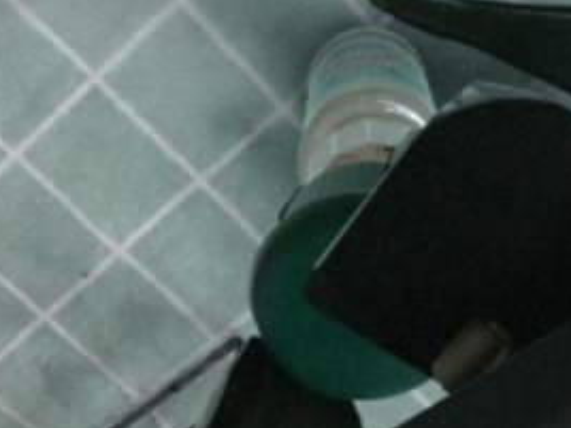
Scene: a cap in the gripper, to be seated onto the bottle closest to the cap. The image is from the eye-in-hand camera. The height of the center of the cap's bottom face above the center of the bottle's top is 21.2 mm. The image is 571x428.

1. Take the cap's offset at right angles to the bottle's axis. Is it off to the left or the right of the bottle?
left
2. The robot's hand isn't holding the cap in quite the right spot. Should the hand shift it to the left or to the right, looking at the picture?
It should shift it to the right.
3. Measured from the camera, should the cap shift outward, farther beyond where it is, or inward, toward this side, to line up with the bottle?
Outward
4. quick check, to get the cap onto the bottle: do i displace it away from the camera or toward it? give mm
away from the camera, 2.0 mm
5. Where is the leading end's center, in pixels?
x=369, y=245
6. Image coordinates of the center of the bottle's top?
x=377, y=208
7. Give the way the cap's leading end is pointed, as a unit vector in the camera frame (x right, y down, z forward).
[0.05, -0.31, 0.95]
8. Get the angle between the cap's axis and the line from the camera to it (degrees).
25°
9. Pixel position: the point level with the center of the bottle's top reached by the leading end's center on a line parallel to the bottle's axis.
x=366, y=199
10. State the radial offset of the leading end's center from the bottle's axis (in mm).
2.9 mm
